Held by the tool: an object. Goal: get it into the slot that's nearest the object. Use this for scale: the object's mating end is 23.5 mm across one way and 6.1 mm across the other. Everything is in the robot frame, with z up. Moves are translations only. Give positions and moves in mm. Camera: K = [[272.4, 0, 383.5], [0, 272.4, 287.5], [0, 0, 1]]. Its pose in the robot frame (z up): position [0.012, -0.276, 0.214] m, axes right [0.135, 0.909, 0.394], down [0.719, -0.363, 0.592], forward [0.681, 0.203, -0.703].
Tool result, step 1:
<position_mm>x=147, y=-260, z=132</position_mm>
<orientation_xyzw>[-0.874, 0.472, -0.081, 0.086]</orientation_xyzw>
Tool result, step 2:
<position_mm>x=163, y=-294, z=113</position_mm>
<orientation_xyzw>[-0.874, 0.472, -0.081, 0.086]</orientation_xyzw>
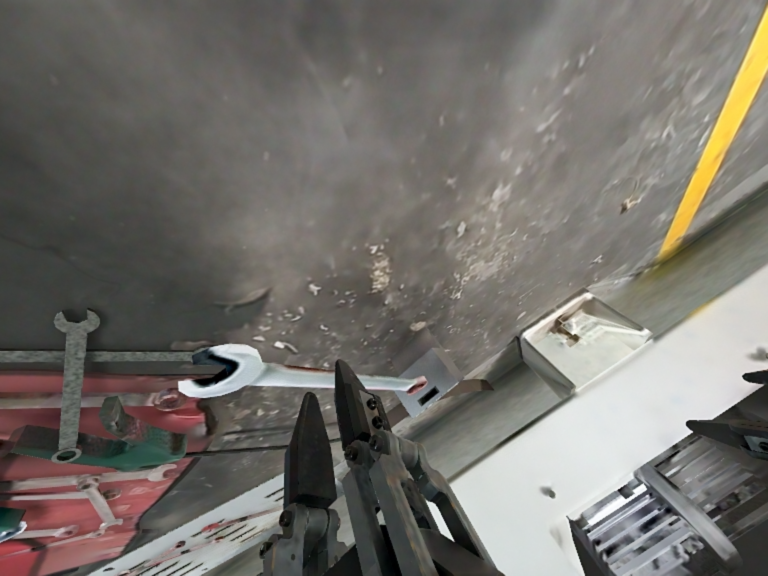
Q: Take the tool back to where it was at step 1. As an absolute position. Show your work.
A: Now at x=163, y=-294, z=113
Move by x=-16, y=34, z=19
x: 163 - 16 = 147
y: -294 + 34 = -260
z: 113 + 19 = 132
So: x=147, y=-260, z=132
